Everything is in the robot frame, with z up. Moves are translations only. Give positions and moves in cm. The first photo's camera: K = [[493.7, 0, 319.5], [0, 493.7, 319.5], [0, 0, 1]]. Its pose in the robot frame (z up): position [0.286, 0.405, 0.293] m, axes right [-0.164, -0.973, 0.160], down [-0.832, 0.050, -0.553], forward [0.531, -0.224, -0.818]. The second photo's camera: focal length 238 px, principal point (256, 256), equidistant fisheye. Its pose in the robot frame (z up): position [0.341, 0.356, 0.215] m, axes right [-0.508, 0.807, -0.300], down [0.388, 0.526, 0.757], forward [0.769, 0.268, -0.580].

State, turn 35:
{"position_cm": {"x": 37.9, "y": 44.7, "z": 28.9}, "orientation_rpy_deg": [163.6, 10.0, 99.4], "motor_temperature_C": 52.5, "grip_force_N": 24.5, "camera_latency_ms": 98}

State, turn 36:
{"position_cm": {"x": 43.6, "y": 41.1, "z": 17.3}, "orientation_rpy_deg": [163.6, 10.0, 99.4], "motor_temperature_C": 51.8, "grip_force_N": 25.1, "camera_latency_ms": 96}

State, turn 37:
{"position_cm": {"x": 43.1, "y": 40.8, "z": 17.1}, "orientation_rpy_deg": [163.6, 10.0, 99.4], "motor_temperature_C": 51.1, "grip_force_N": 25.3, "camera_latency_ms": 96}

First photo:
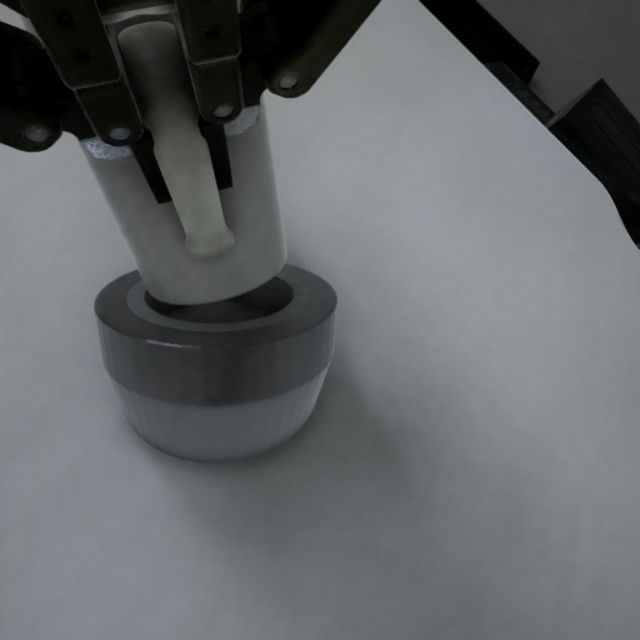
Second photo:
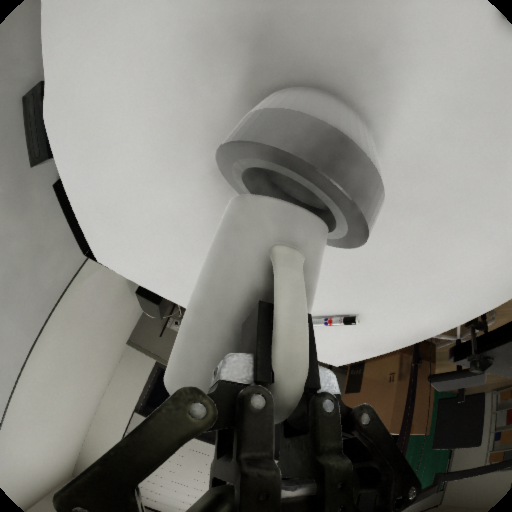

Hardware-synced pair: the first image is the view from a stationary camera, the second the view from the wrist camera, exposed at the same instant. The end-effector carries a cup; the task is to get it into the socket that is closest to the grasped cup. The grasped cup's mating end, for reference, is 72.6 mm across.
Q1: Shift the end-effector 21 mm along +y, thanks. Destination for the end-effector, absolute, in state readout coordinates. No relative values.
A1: {"x": 43.1, "y": 42.9, "z": 17.1}

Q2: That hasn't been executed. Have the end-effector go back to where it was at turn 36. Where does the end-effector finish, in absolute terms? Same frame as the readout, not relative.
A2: {"x": 43.6, "y": 41.1, "z": 17.3}

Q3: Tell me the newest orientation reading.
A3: [163.6, 10.0, 99.4]
